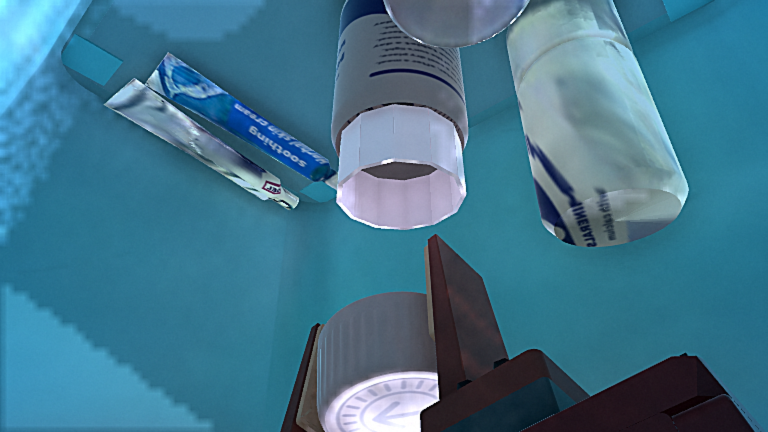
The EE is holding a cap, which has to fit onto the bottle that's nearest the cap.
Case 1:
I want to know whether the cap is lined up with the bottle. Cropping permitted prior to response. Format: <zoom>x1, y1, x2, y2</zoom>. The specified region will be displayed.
<zoom>150, 32, 550, 432</zoom>
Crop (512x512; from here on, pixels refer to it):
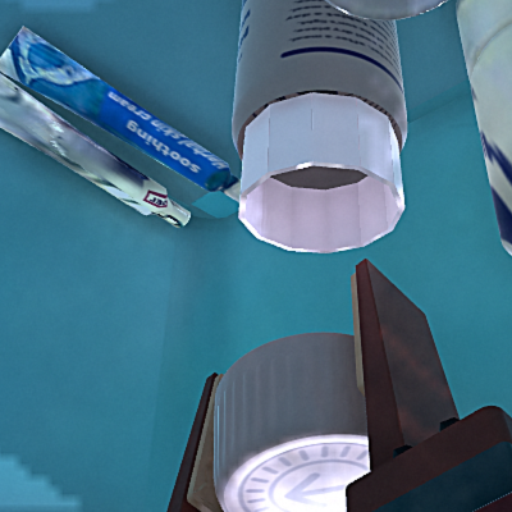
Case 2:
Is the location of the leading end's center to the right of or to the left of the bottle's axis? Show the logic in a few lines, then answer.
Leading end at (311, 397), bottle at (320, 212)
Gap along the axis ≈ 39.0 mm
Pushed straight on, it lands at (310, 256)
Its miss has a component of 10.1 px to the left
Scale that way ≈ 3.83 px/mm
Offset = 10.1 / 3.83 = 2.6 mm
Final answer: left
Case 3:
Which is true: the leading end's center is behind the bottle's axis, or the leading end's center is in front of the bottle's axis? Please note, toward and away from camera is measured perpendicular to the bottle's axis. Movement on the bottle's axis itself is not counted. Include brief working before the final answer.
Leading end at (311, 397), bottle at (320, 212)
Gap along the axis ≈ 39.0 mm
Pushed straight on, it lands at (310, 256)
Its miss has a component of 43.5 px away from the viewer
Scale that way ≈ 1.96 px/mm
Offset = 43.5 / 1.96 = 22.2 mm
Final answer: behind
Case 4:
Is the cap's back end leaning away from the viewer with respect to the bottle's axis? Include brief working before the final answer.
If it were straight, the cap would be seen about 75° from end-on
It's seen about 54° from end-on
Its back end leans 75 - 54 = 21° toward the viewer, so its leading end points away from the viewer
Final answer: no
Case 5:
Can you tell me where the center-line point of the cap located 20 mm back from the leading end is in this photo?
(321, 474)
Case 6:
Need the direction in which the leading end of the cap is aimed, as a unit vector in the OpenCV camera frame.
[-0.09, -0.61, 0.78]
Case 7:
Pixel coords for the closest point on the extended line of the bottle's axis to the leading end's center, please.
(323, 368)
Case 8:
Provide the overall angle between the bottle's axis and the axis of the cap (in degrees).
22°
